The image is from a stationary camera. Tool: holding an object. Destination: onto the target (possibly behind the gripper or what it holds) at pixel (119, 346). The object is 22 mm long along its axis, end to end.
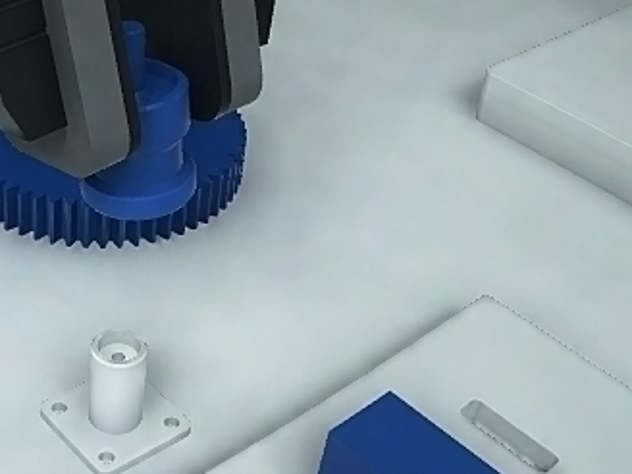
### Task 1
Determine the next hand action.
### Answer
Swing the object's back end 6° to the right, pivoting on its leading end. Shift the object 1.4 mm to the left and 2.2 mm further from the camera. Then guide it straight on.

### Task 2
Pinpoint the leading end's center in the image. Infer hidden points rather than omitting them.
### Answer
(138, 188)

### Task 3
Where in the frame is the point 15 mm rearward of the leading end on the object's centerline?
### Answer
(132, 83)

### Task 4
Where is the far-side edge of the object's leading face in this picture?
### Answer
(140, 158)

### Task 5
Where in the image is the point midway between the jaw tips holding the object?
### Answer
(120, 66)

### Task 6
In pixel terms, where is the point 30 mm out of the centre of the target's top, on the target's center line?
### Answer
(128, 172)

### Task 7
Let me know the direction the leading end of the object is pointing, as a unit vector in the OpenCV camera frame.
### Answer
[0.06, 0.86, 0.51]

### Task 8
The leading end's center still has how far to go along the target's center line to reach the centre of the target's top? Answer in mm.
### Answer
29.0 mm
